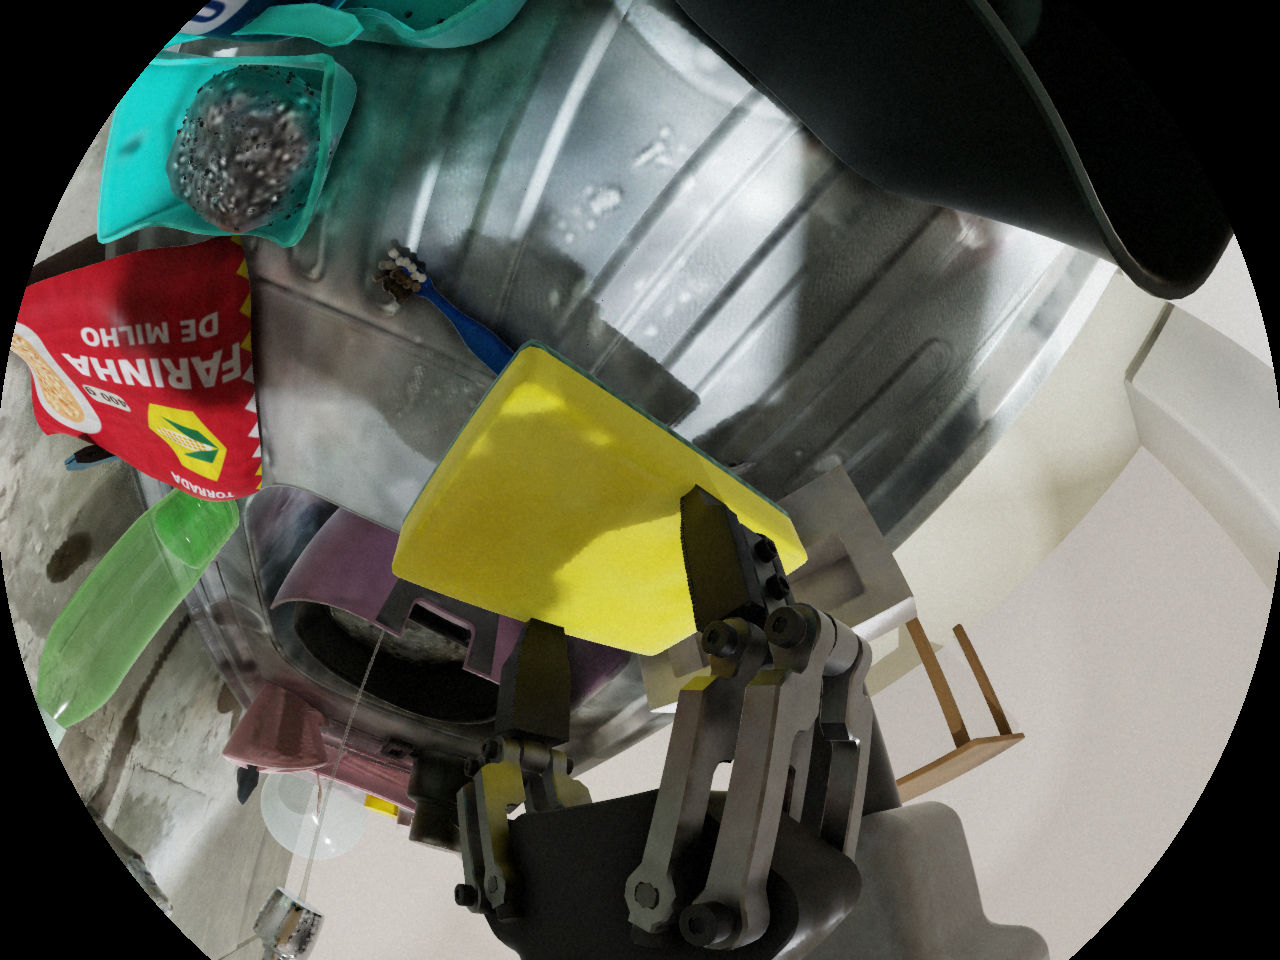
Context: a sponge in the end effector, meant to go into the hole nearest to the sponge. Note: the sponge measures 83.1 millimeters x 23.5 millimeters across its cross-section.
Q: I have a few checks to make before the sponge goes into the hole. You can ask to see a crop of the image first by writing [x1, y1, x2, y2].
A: [380, 280, 1040, 940]
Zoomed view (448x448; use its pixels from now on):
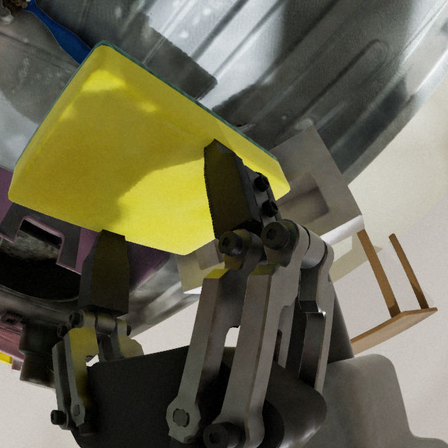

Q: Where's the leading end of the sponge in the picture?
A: [229, 211]

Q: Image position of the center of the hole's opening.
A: [254, 224]

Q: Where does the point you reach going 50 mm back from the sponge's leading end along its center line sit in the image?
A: [167, 185]

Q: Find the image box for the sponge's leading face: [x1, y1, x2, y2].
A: [180, 158, 292, 256]

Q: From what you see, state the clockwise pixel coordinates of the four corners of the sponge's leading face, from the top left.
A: [180, 225], [277, 158], [292, 190], [186, 256]

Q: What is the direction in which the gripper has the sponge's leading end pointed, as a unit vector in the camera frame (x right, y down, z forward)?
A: [0.73, 0.42, 0.54]

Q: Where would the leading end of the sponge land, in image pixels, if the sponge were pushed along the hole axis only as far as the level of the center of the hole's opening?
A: [237, 215]

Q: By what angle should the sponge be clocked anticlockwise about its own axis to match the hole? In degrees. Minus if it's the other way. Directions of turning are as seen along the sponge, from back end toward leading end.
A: -2

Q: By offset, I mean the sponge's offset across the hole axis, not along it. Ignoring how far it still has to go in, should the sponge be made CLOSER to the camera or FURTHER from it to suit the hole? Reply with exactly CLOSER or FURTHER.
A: CLOSER

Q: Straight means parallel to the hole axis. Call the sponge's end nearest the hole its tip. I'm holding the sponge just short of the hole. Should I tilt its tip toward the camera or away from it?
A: Away from the camera.

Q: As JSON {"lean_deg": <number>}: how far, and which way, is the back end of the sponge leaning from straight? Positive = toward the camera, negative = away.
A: {"lean_deg": -11}

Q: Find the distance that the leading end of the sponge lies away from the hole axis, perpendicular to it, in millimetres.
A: 13.6 mm
